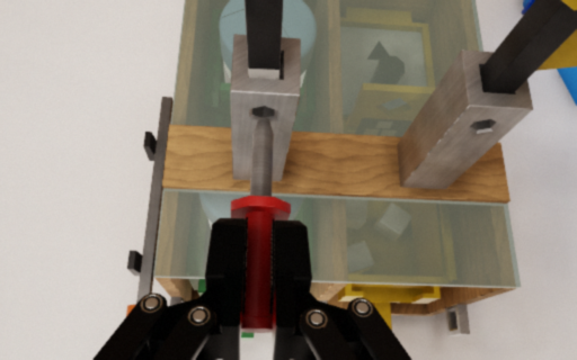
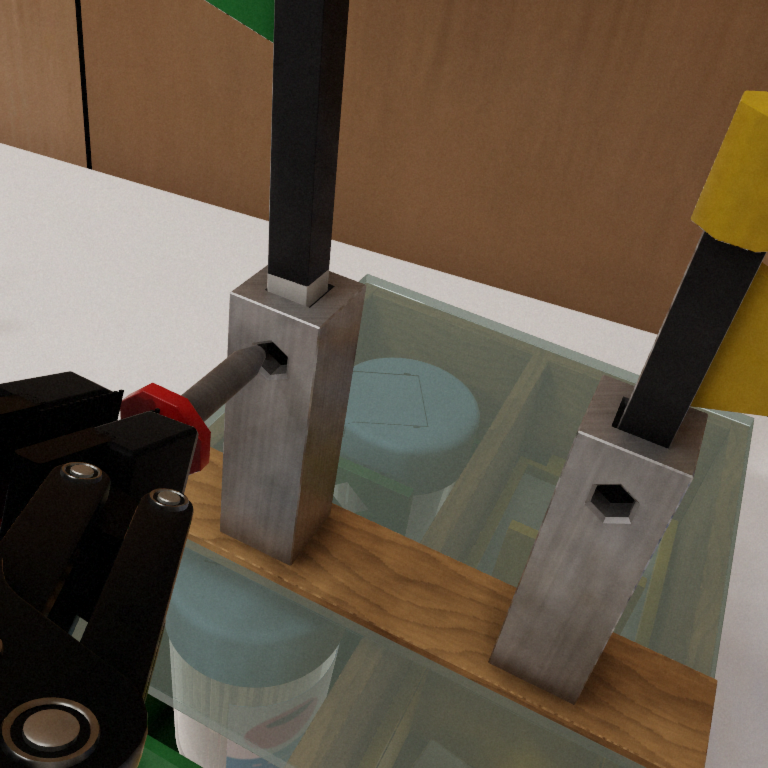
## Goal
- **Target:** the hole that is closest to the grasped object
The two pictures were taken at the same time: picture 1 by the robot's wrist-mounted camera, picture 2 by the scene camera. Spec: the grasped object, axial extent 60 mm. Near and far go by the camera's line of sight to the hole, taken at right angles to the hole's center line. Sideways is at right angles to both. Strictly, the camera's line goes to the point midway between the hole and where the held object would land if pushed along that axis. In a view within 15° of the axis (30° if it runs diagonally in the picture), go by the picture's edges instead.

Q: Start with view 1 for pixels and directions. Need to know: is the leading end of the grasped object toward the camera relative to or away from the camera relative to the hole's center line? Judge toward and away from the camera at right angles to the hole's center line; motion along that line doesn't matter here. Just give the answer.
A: Toward
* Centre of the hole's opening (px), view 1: (263, 113)
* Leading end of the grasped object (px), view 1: (263, 119)
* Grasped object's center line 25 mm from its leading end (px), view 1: (260, 198)
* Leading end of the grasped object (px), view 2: (259, 352)
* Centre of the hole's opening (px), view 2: (269, 360)
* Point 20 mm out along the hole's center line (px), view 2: (210, 413)
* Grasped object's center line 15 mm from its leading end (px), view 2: (213, 391)
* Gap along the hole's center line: 4.5 mm
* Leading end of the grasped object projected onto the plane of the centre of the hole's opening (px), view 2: (271, 341)
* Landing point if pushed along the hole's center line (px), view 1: (264, 106)
